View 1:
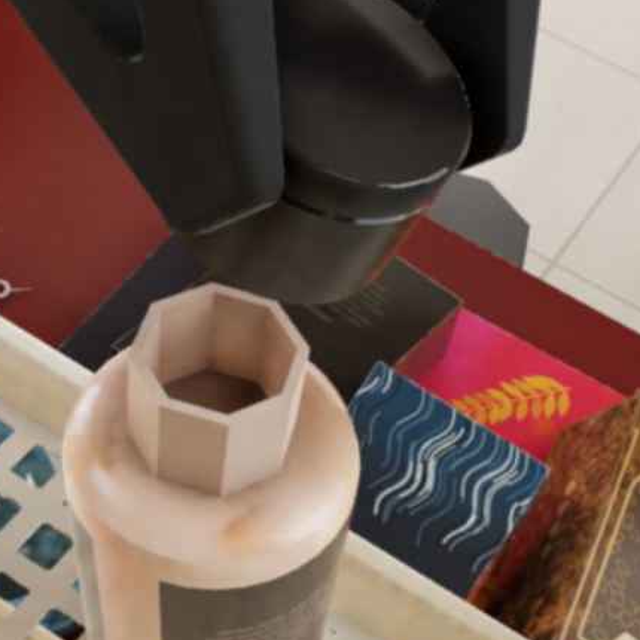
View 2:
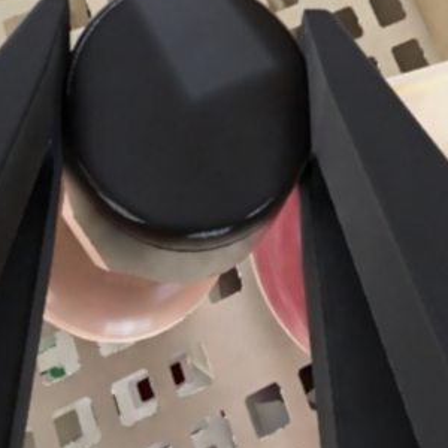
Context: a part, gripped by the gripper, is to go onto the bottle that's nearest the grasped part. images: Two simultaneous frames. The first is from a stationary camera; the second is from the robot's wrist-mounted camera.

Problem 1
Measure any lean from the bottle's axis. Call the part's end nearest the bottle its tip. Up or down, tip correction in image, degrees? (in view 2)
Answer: Up 14°

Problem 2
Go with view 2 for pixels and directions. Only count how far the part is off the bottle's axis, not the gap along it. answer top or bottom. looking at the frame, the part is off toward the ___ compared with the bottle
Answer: top

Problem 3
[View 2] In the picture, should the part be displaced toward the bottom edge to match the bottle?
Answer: Yes

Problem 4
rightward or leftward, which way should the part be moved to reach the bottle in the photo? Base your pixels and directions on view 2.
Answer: rightward

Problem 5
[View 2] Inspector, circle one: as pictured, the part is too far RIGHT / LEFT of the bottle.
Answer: Left

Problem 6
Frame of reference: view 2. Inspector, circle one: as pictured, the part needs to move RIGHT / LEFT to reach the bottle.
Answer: Right

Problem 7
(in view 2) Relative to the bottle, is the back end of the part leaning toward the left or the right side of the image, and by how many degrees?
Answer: Toward the left side, 10 degrees

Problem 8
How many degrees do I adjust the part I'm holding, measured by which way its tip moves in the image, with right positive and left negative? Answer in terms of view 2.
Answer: -10°
